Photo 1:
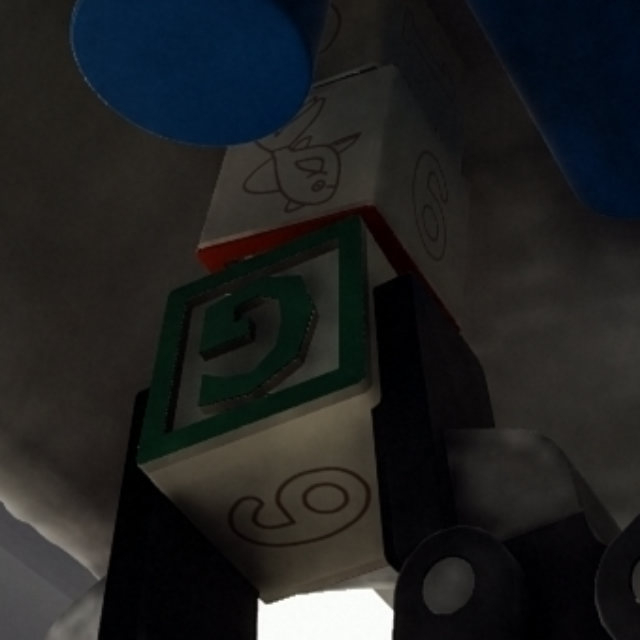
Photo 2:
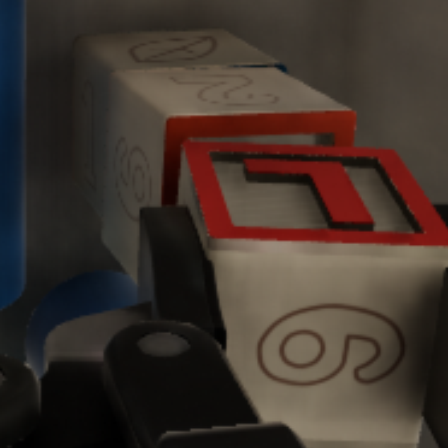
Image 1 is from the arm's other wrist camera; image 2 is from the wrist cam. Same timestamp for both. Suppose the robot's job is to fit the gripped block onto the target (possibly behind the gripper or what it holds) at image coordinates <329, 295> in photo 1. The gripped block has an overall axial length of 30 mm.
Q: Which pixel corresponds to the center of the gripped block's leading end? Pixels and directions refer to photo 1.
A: x=313, y=325
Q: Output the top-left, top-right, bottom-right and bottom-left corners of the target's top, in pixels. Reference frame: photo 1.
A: x=191, y=253, x=373, y=206, x=463, y=335, x=293, y=369
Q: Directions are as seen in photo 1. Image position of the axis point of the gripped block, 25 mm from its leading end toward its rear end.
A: x=311, y=469
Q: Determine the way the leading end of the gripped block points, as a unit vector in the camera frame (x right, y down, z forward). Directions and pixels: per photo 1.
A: [-0.02, -0.52, 0.85]
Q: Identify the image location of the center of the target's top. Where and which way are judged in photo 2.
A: x=255, y=212
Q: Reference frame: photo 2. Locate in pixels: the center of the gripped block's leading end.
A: x=275, y=239
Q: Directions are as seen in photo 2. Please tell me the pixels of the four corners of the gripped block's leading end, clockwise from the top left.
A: x=181, y=139, x=394, y=147, x=362, y=332, x=164, y=326
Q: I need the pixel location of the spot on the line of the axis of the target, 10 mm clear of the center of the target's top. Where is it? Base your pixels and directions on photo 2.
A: x=282, y=236
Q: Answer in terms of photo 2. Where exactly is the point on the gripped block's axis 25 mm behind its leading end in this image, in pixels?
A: x=309, y=331
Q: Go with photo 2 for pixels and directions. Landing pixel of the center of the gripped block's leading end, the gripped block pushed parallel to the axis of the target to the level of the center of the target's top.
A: x=258, y=224
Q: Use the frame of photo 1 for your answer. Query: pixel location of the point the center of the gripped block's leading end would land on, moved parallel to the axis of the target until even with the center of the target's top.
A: x=320, y=288
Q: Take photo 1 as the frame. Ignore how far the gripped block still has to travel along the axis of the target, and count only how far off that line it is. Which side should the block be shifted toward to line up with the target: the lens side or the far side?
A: the far side
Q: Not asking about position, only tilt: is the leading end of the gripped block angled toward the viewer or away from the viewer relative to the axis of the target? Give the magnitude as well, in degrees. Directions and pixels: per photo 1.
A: away, 12 deg
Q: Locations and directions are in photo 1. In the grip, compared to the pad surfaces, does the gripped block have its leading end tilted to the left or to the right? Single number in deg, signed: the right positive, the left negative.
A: 0
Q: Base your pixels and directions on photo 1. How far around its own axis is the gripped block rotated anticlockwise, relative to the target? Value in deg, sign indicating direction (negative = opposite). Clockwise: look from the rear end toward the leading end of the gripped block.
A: 0
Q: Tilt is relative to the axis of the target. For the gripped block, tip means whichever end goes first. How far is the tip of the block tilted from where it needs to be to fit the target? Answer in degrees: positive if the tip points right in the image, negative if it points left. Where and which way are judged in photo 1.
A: -7°
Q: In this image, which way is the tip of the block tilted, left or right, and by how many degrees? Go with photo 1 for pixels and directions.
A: Left, 7 degrees
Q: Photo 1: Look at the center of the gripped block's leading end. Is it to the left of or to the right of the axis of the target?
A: left
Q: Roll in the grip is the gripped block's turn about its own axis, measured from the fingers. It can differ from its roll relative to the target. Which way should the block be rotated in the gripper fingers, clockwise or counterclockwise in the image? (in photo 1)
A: Counterclockwise
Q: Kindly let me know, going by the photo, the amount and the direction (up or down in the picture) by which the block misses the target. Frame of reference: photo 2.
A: Down, 1.9 mm
